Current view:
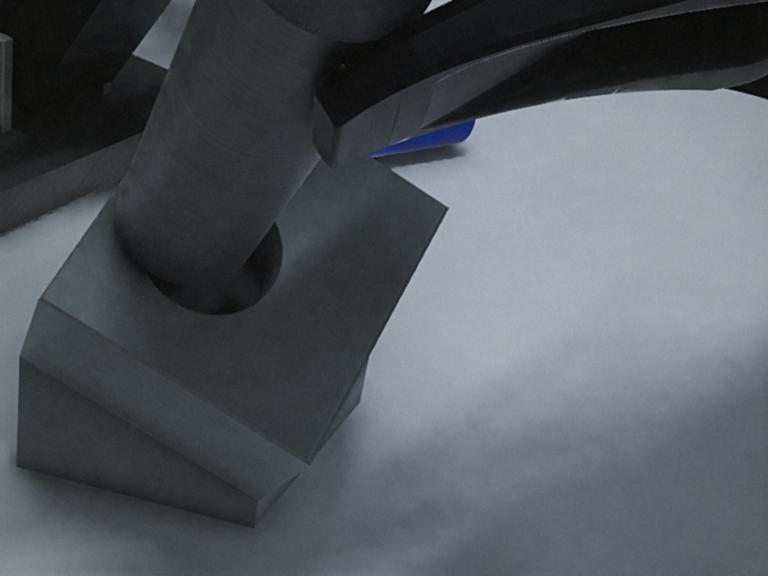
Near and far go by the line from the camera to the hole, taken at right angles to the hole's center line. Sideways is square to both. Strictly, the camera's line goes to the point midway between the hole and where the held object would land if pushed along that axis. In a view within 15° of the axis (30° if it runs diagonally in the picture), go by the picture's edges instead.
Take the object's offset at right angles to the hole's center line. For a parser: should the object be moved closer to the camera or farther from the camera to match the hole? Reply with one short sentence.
It should be moved closer to the camera.

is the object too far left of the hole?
yes

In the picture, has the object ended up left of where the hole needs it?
Yes

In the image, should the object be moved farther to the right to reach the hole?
Yes
